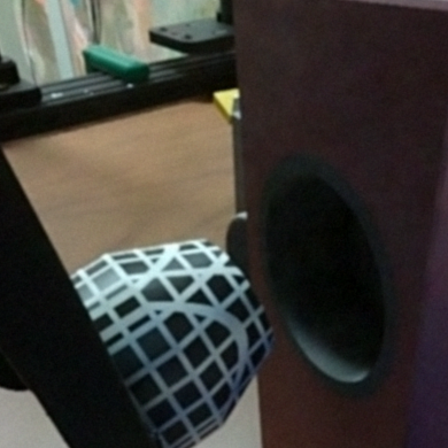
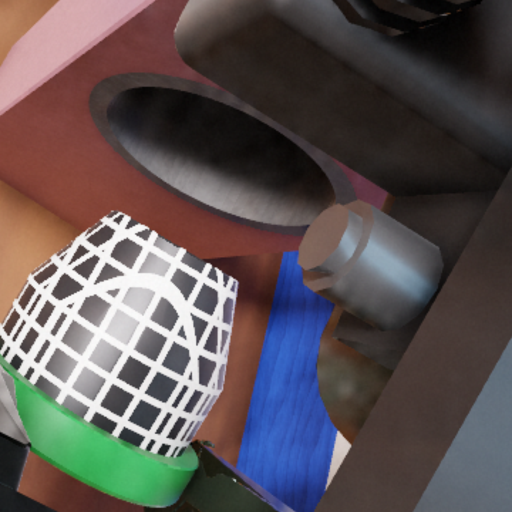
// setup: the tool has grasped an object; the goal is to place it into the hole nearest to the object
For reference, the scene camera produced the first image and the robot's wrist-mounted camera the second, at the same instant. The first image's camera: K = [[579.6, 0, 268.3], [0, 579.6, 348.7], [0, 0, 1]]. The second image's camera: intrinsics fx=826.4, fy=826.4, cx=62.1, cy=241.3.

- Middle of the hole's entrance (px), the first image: [317, 281]
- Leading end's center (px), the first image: [237, 294]
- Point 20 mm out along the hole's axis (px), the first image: [231, 309]
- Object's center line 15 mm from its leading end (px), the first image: [173, 337]
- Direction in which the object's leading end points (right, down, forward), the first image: [0.80, -0.56, 0.22]
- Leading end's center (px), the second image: [176, 244]
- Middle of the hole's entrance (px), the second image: [216, 161]
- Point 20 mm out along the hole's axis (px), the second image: [168, 256]
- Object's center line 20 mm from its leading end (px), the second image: [117, 343]
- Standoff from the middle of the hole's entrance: 18.2 mm
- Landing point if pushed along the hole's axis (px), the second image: [220, 157]
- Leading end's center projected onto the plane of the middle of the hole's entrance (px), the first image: [315, 269]
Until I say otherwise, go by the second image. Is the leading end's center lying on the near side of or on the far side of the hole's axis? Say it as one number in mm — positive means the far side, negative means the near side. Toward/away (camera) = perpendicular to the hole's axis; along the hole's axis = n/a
-2.5
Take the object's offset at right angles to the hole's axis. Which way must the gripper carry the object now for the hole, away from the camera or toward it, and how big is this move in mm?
Away from the camera, 2.5 mm.
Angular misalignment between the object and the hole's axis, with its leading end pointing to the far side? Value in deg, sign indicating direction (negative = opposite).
-17
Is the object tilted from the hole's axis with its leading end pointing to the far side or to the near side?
Near side
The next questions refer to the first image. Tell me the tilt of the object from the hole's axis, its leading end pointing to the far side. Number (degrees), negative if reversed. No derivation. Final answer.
-7
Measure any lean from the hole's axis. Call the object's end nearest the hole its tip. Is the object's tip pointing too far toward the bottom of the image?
No
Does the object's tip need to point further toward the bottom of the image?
Yes
